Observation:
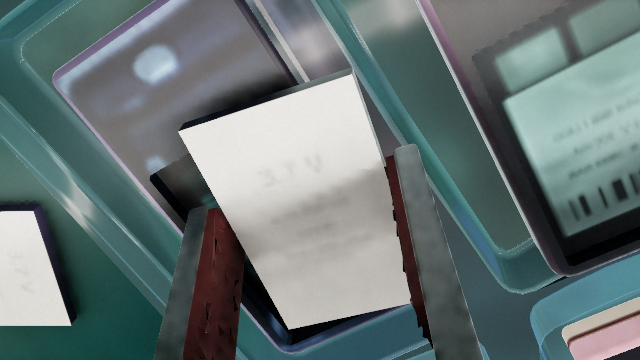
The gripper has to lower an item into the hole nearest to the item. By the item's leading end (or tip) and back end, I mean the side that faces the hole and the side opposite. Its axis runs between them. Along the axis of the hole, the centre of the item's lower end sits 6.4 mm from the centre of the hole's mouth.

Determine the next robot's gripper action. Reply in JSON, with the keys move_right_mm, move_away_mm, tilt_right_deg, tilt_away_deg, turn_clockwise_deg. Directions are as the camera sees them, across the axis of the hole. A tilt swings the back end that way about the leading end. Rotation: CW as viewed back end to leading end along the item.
{"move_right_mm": -7.0, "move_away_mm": 13.1, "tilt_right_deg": 0, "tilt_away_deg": -5, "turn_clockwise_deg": -12}
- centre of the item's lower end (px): [316, 212]
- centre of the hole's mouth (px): [286, 237]
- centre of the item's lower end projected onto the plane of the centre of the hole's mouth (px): [317, 200]
